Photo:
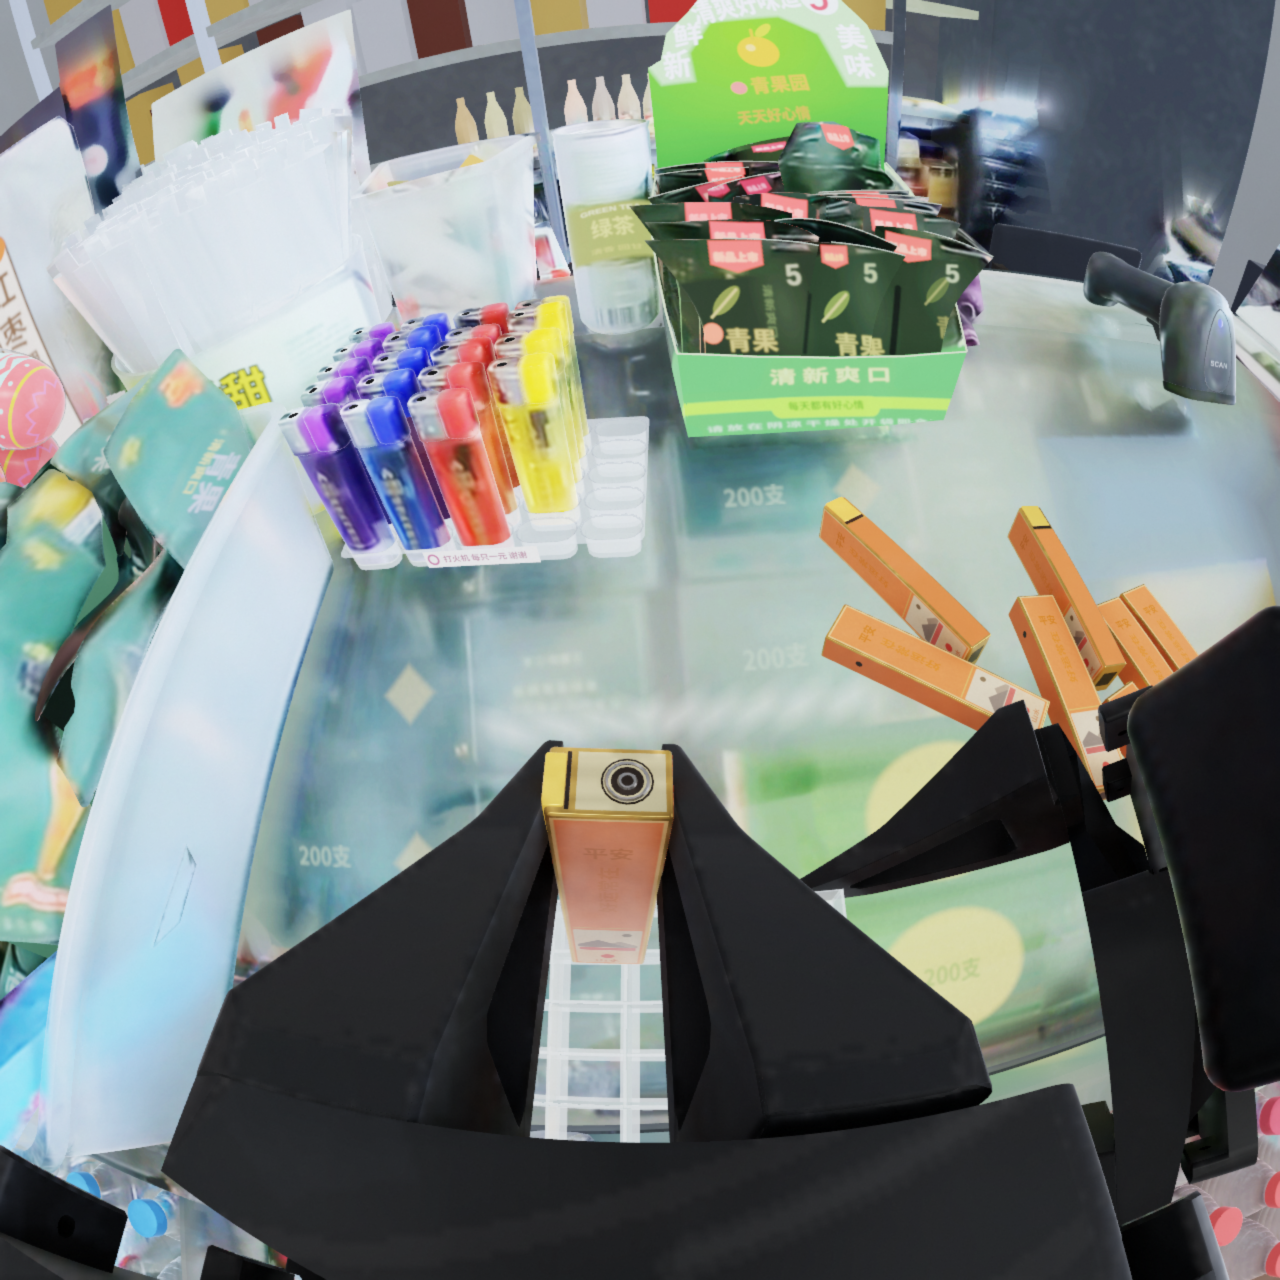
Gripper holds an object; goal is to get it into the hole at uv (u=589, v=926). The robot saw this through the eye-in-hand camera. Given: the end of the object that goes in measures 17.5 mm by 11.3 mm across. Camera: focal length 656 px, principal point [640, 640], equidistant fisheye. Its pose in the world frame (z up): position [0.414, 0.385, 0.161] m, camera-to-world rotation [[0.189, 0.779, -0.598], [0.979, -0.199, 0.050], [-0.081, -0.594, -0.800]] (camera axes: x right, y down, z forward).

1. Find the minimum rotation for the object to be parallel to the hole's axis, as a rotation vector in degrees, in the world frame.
[8, 4, 0]
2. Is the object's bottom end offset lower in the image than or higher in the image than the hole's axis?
Lower
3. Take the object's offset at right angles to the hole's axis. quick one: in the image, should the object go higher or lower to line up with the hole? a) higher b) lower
a
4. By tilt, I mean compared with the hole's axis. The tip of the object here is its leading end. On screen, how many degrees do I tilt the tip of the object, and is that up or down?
6°, up
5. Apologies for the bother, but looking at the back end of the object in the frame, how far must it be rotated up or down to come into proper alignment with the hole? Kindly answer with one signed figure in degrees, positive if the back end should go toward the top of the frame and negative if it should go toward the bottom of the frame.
-6°
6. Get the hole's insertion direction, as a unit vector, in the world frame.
[0.00, 0.00, -1.00]
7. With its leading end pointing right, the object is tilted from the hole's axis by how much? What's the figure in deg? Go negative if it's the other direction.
-7
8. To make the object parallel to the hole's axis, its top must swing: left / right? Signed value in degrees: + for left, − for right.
7
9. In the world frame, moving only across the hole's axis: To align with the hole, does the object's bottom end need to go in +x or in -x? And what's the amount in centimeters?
0.8 cm -x
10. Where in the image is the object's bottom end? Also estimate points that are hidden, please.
[608, 942]
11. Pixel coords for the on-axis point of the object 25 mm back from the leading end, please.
[608, 911]
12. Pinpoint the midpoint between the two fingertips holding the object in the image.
[611, 768]
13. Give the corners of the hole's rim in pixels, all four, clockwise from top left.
[556, 903], [623, 902], [623, 949], [554, 949]
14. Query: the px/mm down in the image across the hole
3.6
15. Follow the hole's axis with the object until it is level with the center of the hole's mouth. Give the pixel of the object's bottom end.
[613, 950]
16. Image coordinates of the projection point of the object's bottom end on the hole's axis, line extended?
[582, 917]
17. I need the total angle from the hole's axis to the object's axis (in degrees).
9
